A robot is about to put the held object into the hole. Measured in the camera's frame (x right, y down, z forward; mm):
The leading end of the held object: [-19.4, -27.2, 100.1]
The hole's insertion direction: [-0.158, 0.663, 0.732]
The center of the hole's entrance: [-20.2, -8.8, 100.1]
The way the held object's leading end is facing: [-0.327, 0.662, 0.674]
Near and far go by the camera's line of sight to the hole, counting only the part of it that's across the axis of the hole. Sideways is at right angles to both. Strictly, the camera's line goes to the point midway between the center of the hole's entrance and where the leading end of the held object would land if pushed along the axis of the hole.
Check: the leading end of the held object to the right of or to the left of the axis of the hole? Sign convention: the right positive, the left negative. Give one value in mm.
+0.5

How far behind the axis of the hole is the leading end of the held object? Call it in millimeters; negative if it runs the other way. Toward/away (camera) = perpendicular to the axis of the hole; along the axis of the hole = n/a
+13.6

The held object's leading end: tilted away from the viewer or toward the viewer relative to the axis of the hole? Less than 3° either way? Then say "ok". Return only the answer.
ok

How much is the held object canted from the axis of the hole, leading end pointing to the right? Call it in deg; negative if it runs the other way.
-10
